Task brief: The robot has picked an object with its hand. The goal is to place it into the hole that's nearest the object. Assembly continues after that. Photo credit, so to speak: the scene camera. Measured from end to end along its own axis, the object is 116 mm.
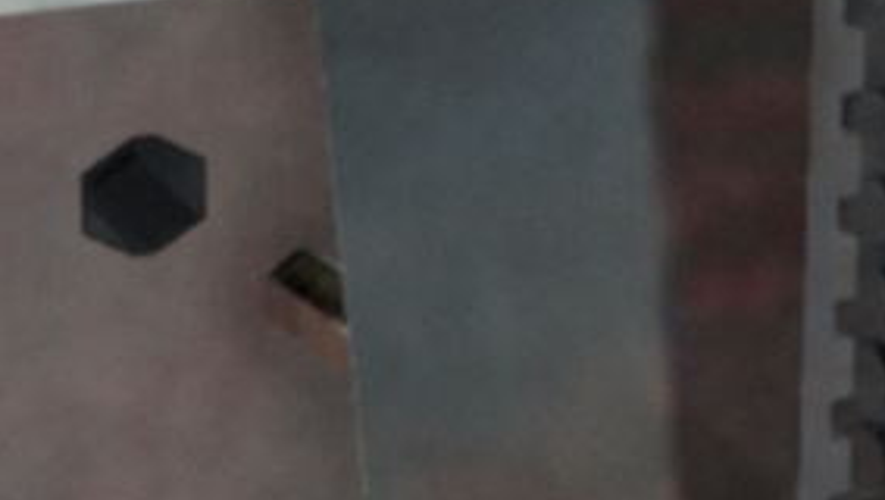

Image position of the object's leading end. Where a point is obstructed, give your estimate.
(301, 289)
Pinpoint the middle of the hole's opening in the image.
(144, 196)
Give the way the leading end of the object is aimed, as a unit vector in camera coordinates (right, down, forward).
[-0.43, -0.28, 0.86]
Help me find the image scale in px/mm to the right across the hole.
16.6
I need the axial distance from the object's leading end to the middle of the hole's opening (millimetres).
1
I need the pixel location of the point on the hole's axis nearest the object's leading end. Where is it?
(153, 203)
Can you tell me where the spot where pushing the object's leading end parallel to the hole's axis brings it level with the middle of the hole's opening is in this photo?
(291, 281)
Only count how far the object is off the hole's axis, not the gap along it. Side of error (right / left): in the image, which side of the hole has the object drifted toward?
Right
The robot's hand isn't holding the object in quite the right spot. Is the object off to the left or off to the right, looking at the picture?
It's off to the right.
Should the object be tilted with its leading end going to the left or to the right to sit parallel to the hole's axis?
Right
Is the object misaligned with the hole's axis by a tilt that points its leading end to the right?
No
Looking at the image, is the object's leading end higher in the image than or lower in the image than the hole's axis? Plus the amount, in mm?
6 mm lower
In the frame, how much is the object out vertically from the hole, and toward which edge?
6 mm, toward the bottom edge
